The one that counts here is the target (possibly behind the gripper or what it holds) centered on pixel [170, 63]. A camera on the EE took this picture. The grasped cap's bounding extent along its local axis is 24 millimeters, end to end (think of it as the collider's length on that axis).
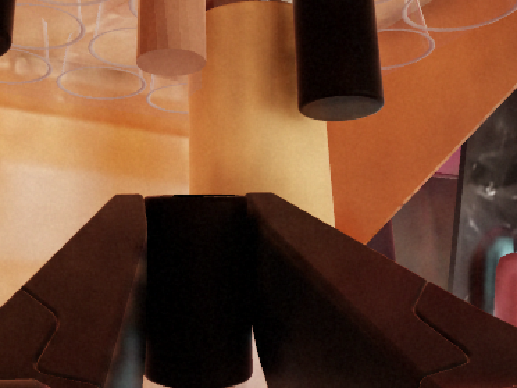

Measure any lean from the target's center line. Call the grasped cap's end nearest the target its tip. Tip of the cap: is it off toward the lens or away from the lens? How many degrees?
Toward the lens, 14.6°
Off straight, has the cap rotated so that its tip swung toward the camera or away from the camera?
Toward the camera
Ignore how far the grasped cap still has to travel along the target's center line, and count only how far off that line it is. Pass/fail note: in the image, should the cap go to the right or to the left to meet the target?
To the left
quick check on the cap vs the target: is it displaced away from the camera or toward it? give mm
toward the camera, 4.4 mm
